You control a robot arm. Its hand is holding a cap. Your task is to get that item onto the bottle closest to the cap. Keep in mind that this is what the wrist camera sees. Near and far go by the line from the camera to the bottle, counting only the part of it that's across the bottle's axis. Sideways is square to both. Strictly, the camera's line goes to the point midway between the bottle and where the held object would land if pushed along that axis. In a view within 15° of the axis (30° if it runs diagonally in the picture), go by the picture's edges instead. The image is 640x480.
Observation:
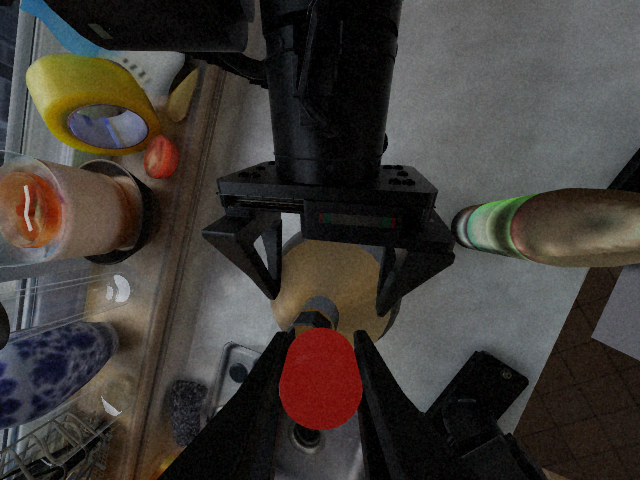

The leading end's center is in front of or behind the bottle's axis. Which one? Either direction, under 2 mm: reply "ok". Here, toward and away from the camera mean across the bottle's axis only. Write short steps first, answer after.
Leading end at [320, 359], bottle at [305, 346]
Gap along the axis ≈ 11.8 mm
Pushed straight on, it lands at [325, 345]
Its miss has a component of 9.4 px toward the viewer
Scale that way ≈ 1.77 px/mm
Offset = 9.4 / 1.77 = 5.3 mm
Answer: in front
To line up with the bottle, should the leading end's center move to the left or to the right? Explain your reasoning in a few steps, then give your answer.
Leading end at [320, 359], bottle at [305, 346]
Gap along the axis ≈ 11.8 mm
Pushed straight on, it lands at [325, 345]
Its miss has a component of 18.3 px to the right
Scale that way ≈ 1.93 px/mm
Offset = 18.3 / 1.93 = 9.5 mm
Answer: left
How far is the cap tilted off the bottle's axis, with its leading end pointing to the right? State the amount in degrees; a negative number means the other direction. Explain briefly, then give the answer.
Leading end at [320, 359]
20 mm back along its center line: [320, 392]
If it were straight, that would be at [310, 392]
The difference has a component of 9.4 px to the right
At about 2.77 px/mm, that's 9.4 / 2.77 = 3.4 mm
Its tail end leans asin(3.4 / 20) = 10° that way, so its leading end points to the left
Answer: -10
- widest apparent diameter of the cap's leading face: 68 px
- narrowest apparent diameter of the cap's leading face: 64 px
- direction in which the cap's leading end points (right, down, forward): [0.01, -0.06, 1.00]
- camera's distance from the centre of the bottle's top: 12.5 cm
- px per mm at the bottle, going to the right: 1.9
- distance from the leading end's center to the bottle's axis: 10.9 mm
